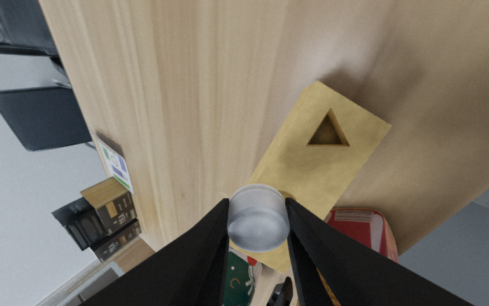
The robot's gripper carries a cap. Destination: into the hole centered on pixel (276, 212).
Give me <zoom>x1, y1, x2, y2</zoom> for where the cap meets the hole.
<zoom>210, 110, 370, 270</zoom>
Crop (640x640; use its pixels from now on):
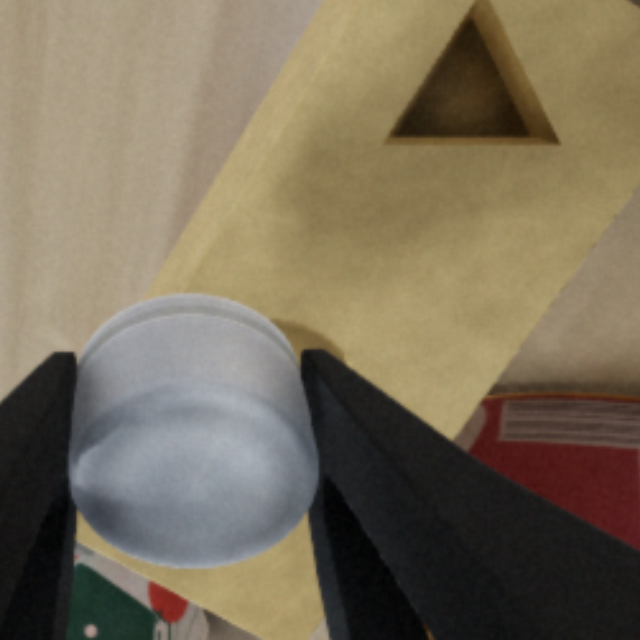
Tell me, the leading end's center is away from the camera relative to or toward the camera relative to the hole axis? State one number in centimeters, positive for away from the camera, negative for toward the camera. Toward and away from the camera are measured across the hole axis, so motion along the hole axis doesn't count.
-2.26
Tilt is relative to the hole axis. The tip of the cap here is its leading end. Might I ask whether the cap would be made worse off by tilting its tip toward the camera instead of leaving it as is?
Yes
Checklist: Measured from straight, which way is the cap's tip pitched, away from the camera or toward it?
The tip is pitched 13° toward the camera.
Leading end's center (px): (187, 389)
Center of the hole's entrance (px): (266, 407)
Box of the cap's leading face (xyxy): [74, 293, 300, 473]
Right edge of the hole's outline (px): (360, 392)
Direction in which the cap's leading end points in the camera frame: [0.02, -0.40, 0.92]
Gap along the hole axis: 3.17 cm
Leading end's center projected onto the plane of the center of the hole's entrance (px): (181, 301)
